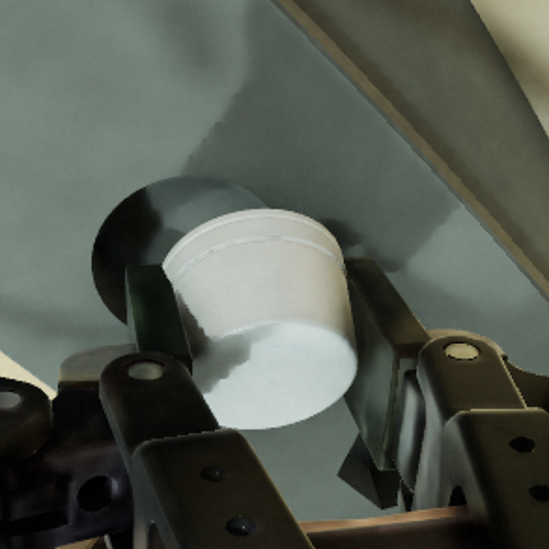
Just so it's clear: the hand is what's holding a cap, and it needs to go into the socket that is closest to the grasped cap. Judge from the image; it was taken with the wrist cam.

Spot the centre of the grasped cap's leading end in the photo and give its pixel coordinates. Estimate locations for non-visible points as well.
[250, 275]

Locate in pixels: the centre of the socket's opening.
[188, 263]

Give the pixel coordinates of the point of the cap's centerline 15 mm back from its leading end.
[263, 341]

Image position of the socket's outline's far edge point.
[205, 339]

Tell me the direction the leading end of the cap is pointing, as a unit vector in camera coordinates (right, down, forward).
[-0.01, -0.66, 0.75]

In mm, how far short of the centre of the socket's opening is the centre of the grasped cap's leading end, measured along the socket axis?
9.9 mm

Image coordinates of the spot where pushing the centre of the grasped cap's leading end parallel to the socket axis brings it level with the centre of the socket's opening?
[243, 246]

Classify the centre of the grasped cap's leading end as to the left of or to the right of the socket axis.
right

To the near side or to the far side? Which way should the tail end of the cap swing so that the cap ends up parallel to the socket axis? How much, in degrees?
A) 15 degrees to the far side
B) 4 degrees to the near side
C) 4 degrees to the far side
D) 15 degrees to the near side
D

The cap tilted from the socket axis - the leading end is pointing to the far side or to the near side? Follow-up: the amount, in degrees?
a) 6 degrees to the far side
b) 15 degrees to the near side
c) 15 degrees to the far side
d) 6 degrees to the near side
b
